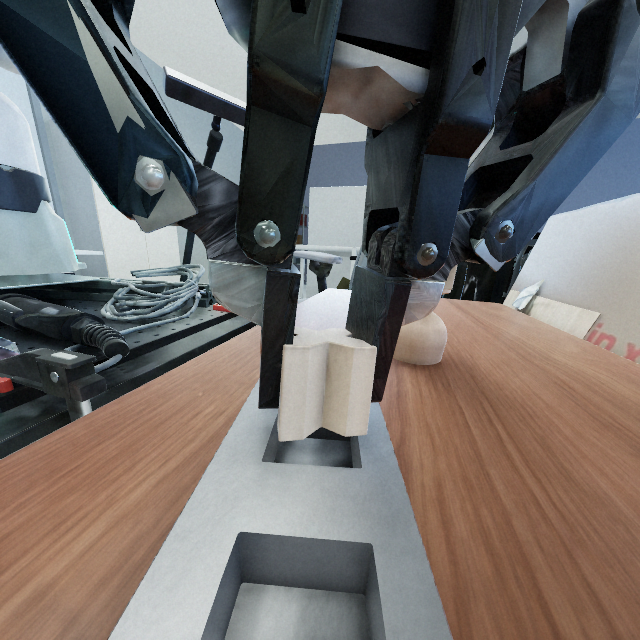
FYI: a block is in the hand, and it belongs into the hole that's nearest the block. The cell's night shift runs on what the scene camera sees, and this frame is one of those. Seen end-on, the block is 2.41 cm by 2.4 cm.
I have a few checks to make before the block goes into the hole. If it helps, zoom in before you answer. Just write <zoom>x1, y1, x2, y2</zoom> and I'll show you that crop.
<zoom>220, 330, 420, 530</zoom>
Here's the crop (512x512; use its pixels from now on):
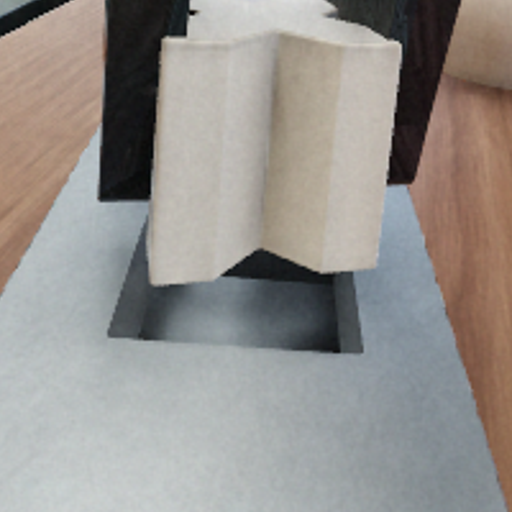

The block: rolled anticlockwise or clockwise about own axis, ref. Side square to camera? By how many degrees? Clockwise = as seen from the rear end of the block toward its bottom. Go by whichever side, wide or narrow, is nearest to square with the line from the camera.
13.8° anticlockwise
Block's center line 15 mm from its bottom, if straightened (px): (251, 102)

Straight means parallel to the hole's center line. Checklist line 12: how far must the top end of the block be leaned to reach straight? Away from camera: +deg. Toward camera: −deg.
-6.6°

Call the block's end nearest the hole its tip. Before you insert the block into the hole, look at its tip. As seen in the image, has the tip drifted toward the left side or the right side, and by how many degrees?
The left side, 1.7 degrees
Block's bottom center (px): (246, 215)
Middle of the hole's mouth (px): (243, 256)
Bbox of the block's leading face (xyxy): [141, 166, 379, 287]

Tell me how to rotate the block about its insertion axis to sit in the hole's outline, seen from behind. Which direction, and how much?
Clockwise, 14.6 degrees

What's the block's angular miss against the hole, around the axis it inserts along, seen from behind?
14.6 degrees counterclockwise
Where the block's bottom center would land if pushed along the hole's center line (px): (244, 253)
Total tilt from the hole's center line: 6.8°
